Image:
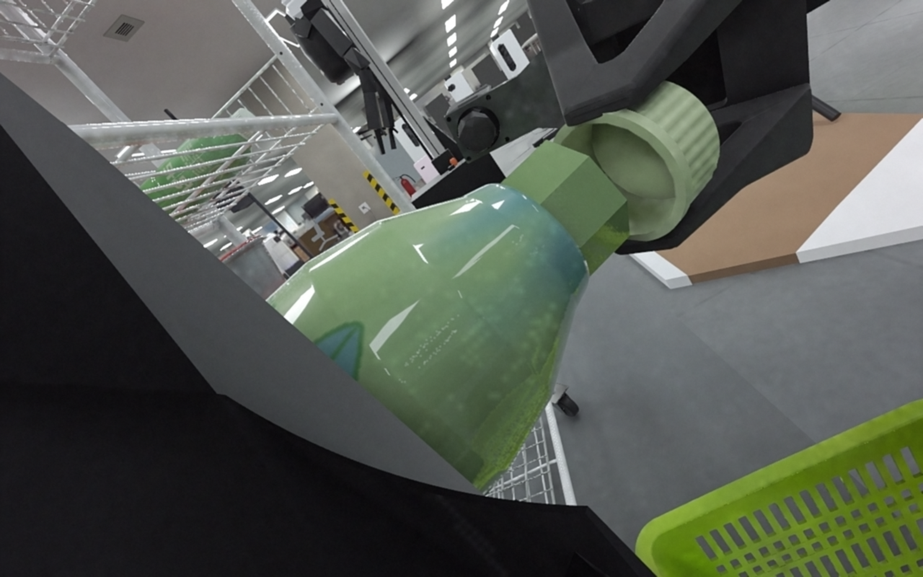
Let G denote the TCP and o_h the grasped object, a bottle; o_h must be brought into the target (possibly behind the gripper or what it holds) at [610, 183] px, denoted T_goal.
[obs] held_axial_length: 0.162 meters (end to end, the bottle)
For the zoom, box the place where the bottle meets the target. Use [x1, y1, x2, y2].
[260, 0, 760, 500]
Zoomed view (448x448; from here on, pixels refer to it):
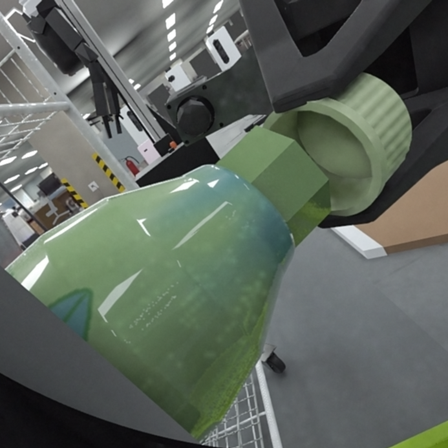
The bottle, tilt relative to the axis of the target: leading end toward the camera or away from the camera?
Toward
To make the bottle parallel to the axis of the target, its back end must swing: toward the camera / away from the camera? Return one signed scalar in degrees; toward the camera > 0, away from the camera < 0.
12
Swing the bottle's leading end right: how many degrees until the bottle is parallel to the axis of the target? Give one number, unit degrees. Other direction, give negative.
-1
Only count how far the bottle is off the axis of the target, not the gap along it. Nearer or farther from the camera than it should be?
nearer
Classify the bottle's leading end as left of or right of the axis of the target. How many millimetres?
3.5 mm left
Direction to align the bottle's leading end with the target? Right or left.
Right
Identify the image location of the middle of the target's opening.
(314, 164)
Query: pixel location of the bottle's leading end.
(284, 174)
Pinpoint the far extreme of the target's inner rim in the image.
(287, 190)
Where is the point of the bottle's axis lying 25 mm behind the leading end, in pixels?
(208, 249)
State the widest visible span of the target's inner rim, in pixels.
118
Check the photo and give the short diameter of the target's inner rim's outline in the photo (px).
86
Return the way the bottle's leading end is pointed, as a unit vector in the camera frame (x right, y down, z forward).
[0.71, -0.70, 0.11]
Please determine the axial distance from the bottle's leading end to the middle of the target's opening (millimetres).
9.6
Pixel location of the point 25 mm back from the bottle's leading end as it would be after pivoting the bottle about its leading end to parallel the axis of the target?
(214, 245)
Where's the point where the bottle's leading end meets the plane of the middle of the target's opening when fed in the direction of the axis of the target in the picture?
(307, 149)
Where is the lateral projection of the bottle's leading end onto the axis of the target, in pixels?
(291, 188)
